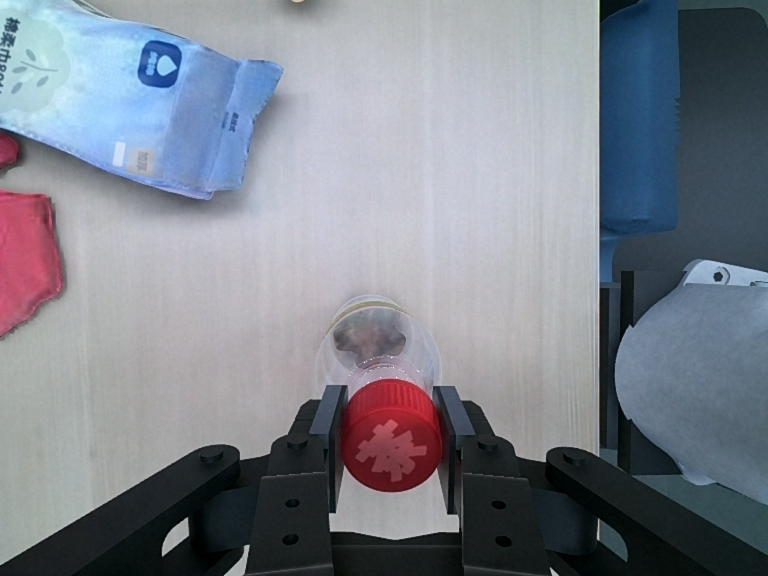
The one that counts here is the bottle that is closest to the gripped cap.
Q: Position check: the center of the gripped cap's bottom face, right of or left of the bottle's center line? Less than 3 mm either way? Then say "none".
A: none
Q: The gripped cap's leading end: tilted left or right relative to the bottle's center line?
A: right
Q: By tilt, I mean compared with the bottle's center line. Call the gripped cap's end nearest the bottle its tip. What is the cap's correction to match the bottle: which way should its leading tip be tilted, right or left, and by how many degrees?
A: Left, 6 degrees
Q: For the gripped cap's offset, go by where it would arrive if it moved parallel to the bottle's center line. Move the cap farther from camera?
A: Yes
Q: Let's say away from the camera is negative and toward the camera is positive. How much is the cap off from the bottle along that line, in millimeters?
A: +0.7 mm
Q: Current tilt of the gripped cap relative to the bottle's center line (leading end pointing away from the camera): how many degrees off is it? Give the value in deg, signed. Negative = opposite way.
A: -13
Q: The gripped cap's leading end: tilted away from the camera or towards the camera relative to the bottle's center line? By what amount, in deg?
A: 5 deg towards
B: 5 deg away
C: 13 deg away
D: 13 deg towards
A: D
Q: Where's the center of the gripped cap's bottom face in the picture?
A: x=390, y=420
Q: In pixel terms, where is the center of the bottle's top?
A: x=388, y=412
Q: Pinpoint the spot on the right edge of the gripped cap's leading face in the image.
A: x=437, y=413
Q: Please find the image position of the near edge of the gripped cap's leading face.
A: x=381, y=378
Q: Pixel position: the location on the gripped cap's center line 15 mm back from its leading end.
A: x=391, y=449
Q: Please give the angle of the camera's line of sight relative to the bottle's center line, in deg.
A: 17 deg
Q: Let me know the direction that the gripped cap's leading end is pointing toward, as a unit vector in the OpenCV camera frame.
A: [0.00, -0.27, 0.96]
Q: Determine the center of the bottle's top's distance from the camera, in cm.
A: 16.2 cm
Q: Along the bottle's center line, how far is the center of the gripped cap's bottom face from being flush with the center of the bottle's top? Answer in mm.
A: 11.2 mm
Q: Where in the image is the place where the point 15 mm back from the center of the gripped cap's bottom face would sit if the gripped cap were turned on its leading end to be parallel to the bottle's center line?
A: x=394, y=437
